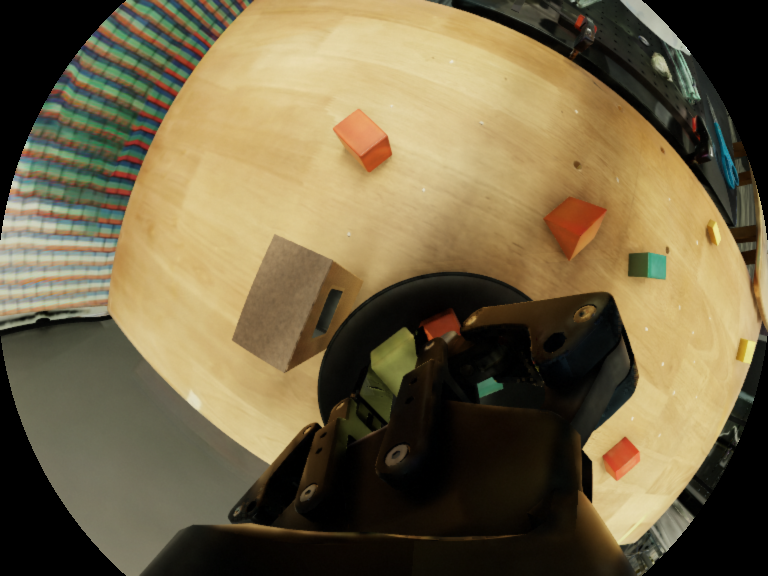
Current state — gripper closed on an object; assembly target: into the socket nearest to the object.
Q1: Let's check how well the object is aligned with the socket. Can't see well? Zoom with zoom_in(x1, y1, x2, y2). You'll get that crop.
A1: zoom_in(280, 240, 440, 400)
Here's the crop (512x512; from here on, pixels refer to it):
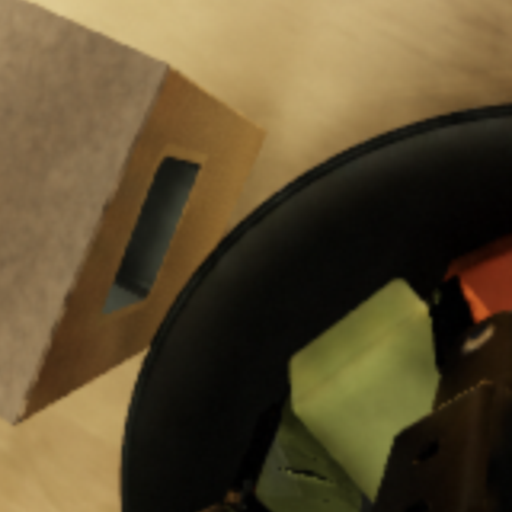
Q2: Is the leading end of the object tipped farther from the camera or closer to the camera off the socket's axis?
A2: Closer
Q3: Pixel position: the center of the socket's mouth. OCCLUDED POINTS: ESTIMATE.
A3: (154, 235)
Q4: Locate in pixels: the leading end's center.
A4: (347, 336)
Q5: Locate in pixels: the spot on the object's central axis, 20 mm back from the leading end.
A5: (417, 415)
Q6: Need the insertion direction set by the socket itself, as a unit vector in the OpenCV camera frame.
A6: [-0.91, -0.41, 0.08]
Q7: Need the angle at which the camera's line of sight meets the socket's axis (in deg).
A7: 77°
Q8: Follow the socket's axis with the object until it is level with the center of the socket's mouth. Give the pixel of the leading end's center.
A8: (150, 242)
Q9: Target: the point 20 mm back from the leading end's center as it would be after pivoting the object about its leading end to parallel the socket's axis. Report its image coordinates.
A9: (449, 382)
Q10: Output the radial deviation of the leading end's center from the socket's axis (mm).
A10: 2 mm
